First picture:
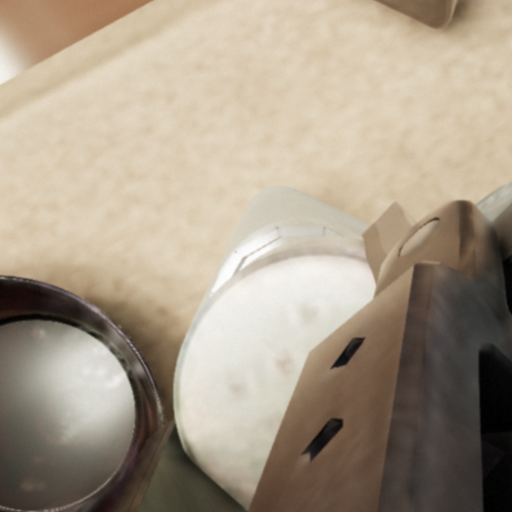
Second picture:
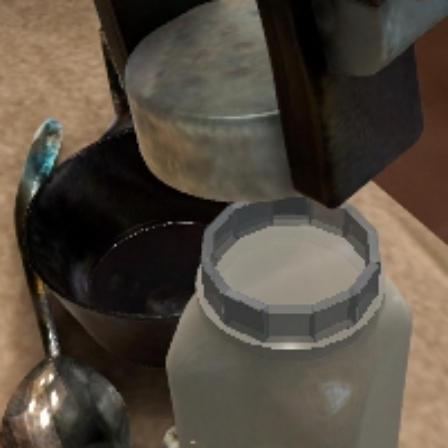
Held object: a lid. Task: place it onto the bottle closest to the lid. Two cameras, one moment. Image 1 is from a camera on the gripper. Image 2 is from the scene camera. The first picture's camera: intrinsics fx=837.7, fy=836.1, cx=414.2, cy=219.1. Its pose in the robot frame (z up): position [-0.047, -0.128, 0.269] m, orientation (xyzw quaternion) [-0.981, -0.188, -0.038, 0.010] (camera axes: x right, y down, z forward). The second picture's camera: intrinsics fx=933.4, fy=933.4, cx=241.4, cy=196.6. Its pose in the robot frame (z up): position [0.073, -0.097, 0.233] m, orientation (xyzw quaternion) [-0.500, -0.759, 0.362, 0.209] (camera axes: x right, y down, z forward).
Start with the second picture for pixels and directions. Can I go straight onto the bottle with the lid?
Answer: Not yet. Tilt the lid's tail end 5° to the right and 2° nearer to the camera, pivoting on its leading end. Shift the lid 4.6 mm to the right and 6.0 mm further from the camera. Then push it straight on.
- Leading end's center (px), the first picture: [329, 367]
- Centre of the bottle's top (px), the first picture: [300, 316]
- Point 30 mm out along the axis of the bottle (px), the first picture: [289, 337]
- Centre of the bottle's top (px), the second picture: [289, 246]
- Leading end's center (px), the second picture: [261, 130]
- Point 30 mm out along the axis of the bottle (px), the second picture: [287, 121]
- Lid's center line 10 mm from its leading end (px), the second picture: [254, 79]
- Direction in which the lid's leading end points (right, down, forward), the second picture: [0.13, 0.78, 0.61]
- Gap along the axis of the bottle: 32.7 mm
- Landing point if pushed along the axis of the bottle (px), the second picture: [266, 268]
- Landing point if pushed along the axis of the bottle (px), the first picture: [332, 338]
